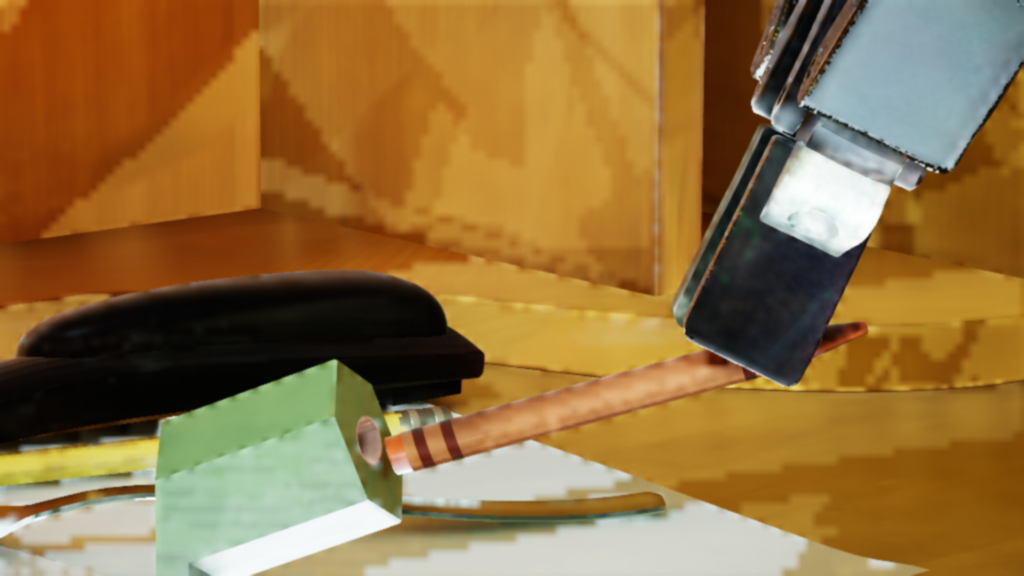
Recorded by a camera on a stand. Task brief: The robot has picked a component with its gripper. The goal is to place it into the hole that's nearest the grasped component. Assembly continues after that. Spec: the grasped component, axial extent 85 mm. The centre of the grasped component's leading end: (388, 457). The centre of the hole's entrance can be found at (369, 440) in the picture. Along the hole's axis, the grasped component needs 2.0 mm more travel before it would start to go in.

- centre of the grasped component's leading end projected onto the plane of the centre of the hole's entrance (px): (378, 460)
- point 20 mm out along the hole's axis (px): (476, 402)

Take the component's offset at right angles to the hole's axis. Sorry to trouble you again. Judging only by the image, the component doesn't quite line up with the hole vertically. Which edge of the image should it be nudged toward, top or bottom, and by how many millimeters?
Top, 4 mm

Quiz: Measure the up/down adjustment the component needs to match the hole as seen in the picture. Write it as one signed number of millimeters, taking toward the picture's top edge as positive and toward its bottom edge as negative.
+4 mm
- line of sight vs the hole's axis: 72.4°
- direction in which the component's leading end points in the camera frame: [-0.96, 0.26, -0.01]

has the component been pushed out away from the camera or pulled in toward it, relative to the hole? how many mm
pushed out away from the camera, 1 mm

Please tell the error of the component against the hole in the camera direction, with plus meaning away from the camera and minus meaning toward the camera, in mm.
+1 mm

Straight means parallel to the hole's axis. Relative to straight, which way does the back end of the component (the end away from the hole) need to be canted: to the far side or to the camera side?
Camera side

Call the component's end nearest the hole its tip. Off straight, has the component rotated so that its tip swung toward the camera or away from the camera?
Toward the camera
